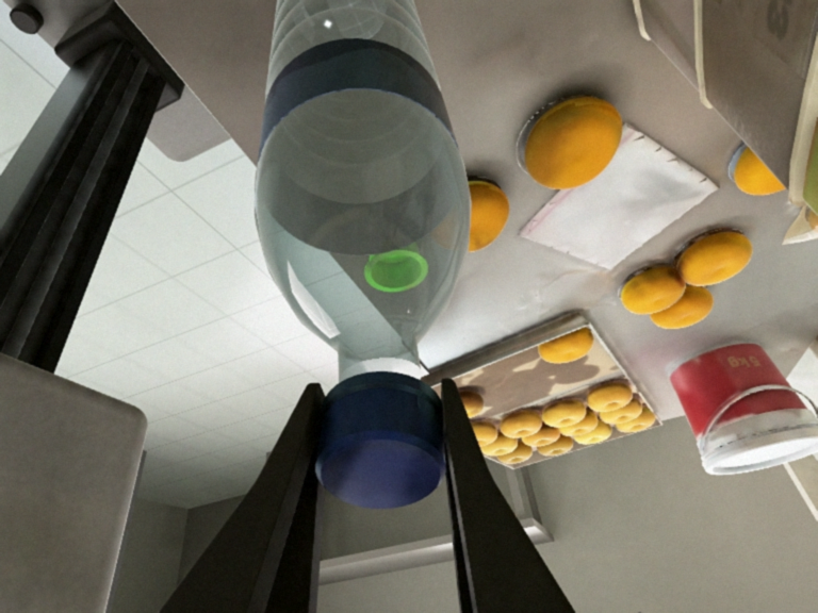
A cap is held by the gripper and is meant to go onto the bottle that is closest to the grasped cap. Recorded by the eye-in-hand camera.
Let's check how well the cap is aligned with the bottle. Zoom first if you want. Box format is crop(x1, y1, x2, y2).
crop(270, 320, 470, 520)
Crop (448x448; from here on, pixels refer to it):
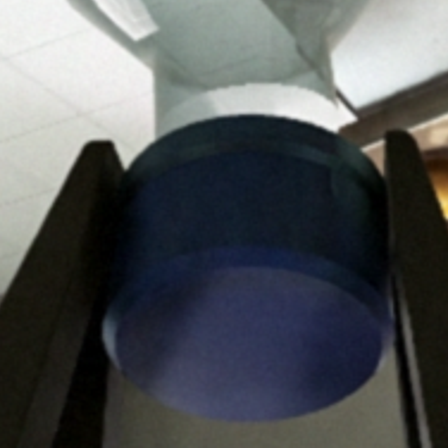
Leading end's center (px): (253,211)
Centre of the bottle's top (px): (248,130)
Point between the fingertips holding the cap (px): (252,155)
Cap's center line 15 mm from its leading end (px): (250,312)
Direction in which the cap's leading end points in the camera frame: [-0.02, -0.60, 0.80]
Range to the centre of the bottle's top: 14.4 cm
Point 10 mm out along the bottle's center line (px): (254,197)
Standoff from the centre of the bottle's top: 13 mm
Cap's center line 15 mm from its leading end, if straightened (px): (264,328)
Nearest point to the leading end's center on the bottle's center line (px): (256,222)
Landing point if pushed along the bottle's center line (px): (245,119)

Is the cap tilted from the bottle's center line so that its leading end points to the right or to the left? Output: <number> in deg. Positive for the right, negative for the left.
5

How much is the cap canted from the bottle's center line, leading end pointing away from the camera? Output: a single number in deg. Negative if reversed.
17

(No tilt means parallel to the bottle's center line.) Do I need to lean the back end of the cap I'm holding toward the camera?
No.

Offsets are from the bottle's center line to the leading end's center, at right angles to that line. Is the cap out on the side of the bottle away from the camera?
No

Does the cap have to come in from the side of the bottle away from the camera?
No

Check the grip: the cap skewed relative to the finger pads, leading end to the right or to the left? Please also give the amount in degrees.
1 degree left
